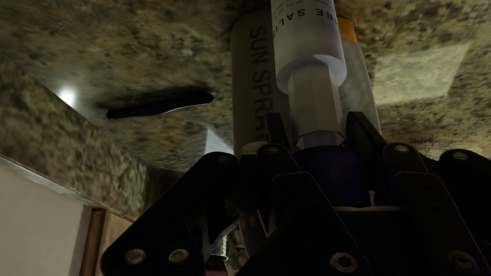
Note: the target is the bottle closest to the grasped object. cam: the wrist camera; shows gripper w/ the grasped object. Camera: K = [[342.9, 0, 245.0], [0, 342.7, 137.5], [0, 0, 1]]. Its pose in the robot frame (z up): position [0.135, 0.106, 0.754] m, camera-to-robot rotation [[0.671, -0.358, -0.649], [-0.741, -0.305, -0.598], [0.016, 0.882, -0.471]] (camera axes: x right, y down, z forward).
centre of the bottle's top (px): (319, 142)
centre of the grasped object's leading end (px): (321, 165)
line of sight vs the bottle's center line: 64°
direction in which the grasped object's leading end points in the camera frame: [0.00, -0.84, 0.54]
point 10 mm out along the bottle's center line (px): (322, 162)
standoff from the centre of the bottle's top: 10.2 mm
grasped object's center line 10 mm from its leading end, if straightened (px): (324, 186)
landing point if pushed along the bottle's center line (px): (318, 144)
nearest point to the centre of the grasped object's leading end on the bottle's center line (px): (322, 163)
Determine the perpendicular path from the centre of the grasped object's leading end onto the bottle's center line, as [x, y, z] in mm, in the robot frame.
[1.6, 1.3, 0.0]
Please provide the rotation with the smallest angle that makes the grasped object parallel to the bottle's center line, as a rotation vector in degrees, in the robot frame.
[4, -3, 0]
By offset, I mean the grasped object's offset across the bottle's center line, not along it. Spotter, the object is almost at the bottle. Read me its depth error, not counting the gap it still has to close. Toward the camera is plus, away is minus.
-2.0 mm
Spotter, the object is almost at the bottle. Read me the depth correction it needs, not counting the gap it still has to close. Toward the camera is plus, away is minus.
+2.0 mm
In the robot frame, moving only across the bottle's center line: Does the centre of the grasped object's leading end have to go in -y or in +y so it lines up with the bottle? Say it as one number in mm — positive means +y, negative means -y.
1.3
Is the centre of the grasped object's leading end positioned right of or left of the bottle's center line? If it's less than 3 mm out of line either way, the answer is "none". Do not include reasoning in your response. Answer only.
none
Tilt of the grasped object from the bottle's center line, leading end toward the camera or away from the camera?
away
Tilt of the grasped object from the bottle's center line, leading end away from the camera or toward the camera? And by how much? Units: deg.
away, 5°
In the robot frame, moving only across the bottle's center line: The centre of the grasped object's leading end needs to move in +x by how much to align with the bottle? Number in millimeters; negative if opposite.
1.6
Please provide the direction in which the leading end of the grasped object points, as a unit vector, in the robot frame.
[-0.04, -0.07, -1.00]
